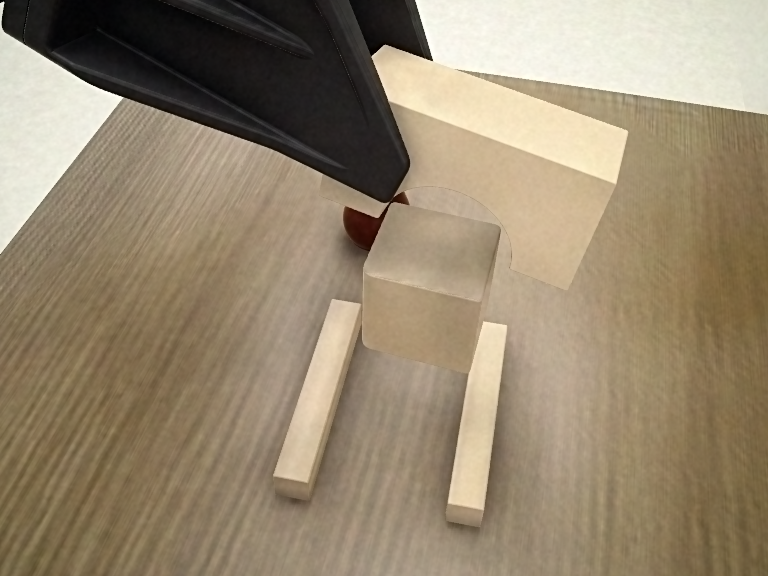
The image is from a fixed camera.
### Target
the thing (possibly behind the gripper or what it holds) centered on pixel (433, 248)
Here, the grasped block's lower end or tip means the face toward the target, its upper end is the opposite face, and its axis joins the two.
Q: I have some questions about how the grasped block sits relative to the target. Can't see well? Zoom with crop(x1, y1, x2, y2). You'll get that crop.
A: crop(310, 40, 740, 470)
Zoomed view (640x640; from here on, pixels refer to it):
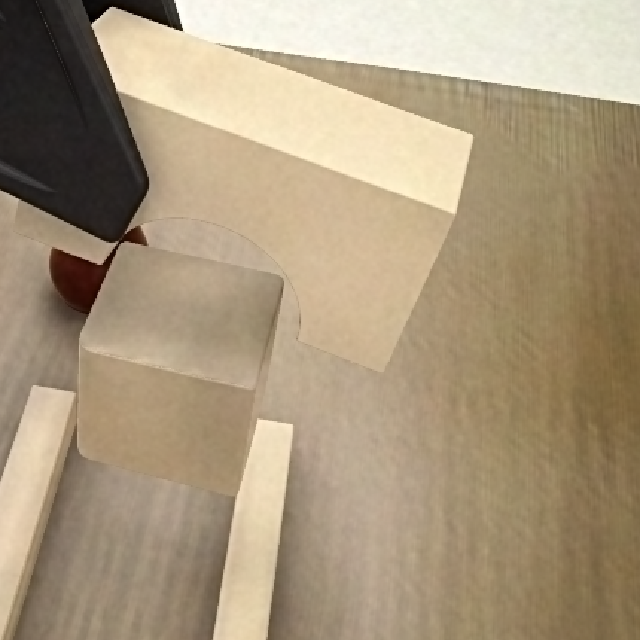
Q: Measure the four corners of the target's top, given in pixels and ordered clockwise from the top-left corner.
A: (121, 238), (288, 274), (254, 389), (72, 346)
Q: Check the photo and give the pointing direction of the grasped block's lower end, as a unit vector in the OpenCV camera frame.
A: [-0.22, 0.77, 0.60]
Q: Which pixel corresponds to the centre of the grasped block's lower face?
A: (216, 259)
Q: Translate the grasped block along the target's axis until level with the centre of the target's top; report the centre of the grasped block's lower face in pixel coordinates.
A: (211, 306)
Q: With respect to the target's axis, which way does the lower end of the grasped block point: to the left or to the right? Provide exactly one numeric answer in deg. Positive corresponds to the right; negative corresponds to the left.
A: -10
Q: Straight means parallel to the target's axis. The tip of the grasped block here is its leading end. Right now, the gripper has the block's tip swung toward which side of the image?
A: Left
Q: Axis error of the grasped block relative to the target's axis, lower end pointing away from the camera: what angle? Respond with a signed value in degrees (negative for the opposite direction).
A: -11
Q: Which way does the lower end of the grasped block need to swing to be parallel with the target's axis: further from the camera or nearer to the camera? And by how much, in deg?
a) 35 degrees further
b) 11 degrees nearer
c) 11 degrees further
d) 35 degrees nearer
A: c
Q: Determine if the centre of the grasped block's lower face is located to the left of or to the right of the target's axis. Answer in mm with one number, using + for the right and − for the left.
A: +4.5
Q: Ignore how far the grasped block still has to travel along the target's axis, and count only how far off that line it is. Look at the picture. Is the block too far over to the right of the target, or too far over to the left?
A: right
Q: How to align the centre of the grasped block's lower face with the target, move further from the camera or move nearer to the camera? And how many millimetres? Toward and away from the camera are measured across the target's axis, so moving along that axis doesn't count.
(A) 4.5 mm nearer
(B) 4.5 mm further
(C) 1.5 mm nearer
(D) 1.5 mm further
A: C
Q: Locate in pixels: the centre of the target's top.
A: (184, 309)
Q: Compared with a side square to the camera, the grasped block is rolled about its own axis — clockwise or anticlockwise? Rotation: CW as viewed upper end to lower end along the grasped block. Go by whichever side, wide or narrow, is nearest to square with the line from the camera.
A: Clockwise
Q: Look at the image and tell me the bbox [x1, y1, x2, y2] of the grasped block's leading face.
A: [11, 160, 407, 375]
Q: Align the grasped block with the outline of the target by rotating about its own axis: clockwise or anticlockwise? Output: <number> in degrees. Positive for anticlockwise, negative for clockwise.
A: +3
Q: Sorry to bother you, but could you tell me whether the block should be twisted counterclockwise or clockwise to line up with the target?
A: Counterclockwise
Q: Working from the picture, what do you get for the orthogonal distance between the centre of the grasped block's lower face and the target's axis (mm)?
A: 4.8
